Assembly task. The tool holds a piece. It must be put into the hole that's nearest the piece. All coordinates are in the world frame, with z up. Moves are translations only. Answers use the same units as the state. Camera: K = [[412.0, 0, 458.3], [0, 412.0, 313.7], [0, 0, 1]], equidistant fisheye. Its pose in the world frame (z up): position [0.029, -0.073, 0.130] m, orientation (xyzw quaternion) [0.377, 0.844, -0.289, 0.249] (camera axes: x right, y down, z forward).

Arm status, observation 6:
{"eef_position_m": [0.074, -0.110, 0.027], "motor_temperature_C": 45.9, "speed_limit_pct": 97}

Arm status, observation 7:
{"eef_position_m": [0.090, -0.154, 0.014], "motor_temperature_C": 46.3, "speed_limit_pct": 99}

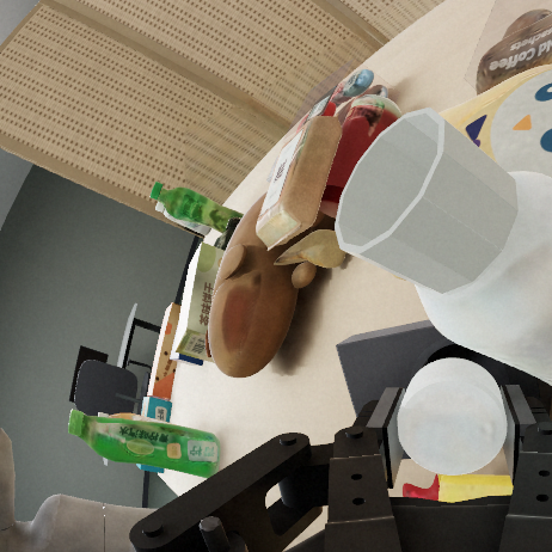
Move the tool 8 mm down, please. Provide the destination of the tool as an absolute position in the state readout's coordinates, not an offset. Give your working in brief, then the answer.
Now at [0.090, -0.154, 0.014]
Move by [0.000, 0.000, -0.008]
x: 0.090 + 0.000 = 0.090
y: -0.154 + 0.000 = -0.154
z: 0.014 - 0.008 = 0.006
Answer: [0.090, -0.154, 0.006]

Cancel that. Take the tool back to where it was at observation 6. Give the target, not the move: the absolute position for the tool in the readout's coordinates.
[0.074, -0.110, 0.027]

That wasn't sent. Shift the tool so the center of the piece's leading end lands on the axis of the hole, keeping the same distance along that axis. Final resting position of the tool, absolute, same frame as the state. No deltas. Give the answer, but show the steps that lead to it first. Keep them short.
Now at [0.090, -0.154, 0.014]
Move by [-0.003, 0.001, -0.001]
x: 0.090 - 0.003 = 0.087
y: -0.154 + 0.001 = -0.153
z: 0.014 - 0.001 = 0.013
Answer: [0.087, -0.153, 0.013]
